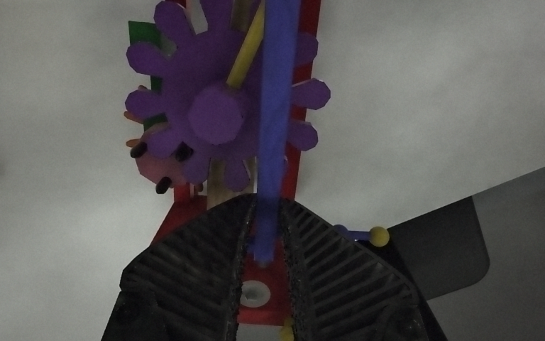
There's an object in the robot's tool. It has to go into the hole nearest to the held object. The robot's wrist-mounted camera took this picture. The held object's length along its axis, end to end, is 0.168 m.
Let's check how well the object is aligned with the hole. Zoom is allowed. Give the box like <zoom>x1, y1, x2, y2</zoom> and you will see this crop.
<zoom>170, 201, 310, 341</zoom>
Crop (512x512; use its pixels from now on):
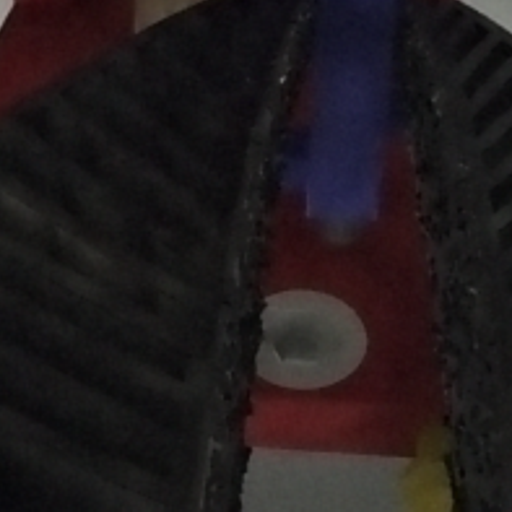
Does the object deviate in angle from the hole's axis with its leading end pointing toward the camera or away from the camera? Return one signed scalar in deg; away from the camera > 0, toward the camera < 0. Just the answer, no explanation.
14
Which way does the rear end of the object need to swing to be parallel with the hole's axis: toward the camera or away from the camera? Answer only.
away
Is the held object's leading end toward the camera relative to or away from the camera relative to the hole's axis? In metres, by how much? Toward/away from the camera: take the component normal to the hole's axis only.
away, 0.0078 m
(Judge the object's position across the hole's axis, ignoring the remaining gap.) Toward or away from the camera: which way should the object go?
Toward the camera
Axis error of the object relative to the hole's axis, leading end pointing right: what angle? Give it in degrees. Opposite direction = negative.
1
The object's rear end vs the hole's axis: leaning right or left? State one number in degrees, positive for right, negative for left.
-1
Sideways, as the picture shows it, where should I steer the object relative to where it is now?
Further left
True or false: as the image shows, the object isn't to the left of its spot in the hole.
True
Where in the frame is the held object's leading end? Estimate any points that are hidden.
x=339, y=232
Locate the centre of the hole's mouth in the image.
x=302, y=338
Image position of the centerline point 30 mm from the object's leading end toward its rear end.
x=352, y=58
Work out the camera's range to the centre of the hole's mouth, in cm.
14.5 cm
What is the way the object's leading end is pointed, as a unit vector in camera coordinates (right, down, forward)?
[-0.06, 0.78, 0.62]
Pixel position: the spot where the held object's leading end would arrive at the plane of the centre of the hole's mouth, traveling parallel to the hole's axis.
x=333, y=292
